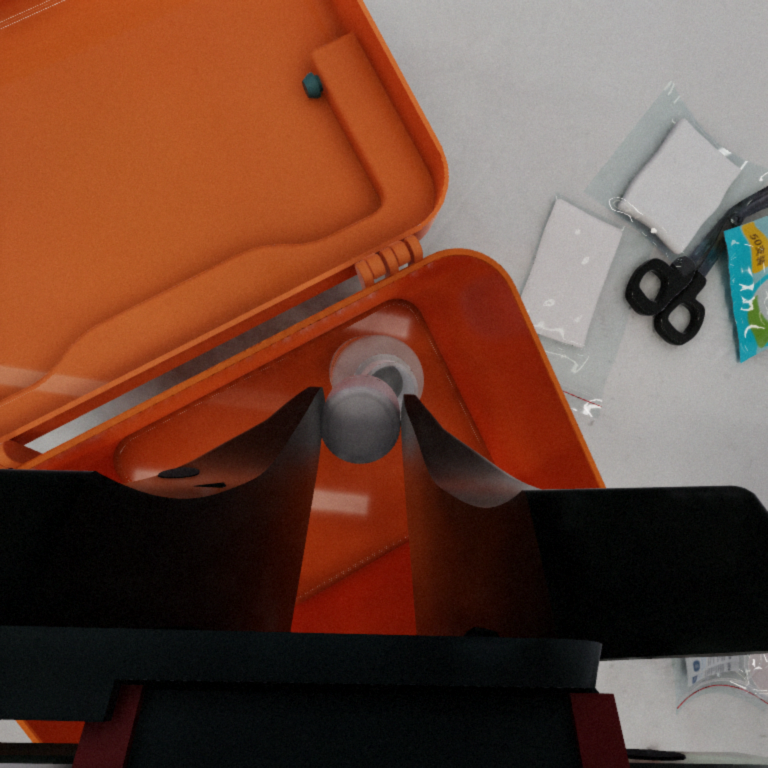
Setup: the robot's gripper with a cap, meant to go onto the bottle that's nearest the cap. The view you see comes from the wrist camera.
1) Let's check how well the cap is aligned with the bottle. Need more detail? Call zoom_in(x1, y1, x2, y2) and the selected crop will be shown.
zoom_in(250, 290, 460, 500)
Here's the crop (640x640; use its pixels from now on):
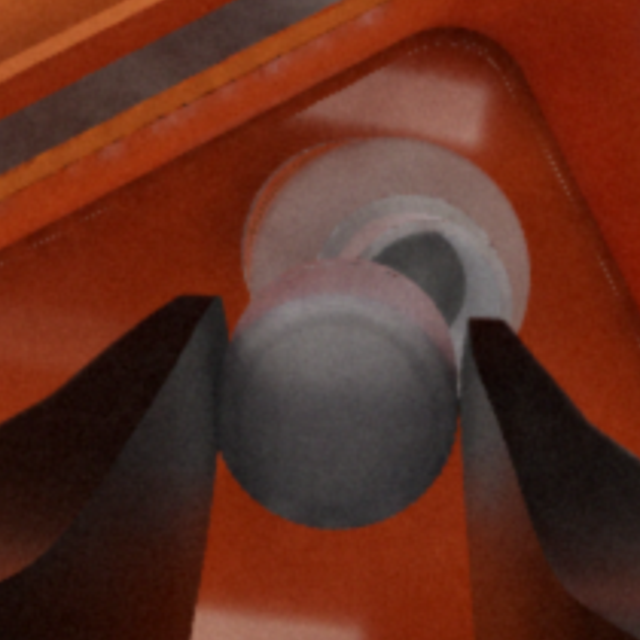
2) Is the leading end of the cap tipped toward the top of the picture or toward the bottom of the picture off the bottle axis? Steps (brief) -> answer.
Leading end at [342, 369]
20 mm back along its center line: [334, 415]
If it were straight, that would be at [360, 399]
The difference has a component of 16.3 px toward the bottom of the picture
At about 9.04 px/mm, that's 16.3 / 9.04 = 1.8 mm
Its tail end leans asin(1.8 / 20) = 5° that way, so its leading end points toward the top of the picture
=> up
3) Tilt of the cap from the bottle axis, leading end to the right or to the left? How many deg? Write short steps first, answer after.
Leading end at [342, 369]
20 mm back along its center line: [334, 415]
If it were straight, that would be at [360, 399]
The difference has a component of 25.2 px to the left
At about 9.14 px/mm, that's 25.2 / 9.14 = 2.8 mm
Its tail end leans asin(2.8 / 20) = 8° that way, so its leading end points to the right
=> right, 8°
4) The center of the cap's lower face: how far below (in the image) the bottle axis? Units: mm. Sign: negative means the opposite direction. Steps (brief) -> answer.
Leading end at [342, 369], bottle at [428, 305]
Gap along the axis ≈ 10.5 mm
Pushed straight on, it lands at [334, 356]
Its miss has a component of 48.5 px toward the bottom of the picture
Scale that way ≈ 7.51 px/mm
Offset = 48.5 / 7.51 = 6.5 mm
=> 6.5
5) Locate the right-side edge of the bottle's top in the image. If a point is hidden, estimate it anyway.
[514, 304]
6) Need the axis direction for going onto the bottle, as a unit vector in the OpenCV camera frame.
[-0.14, -0.10, 0.98]
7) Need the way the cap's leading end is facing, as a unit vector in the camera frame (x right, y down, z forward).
[-0.01, -0.19, 0.98]
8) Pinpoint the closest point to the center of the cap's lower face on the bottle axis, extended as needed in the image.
[442, 315]
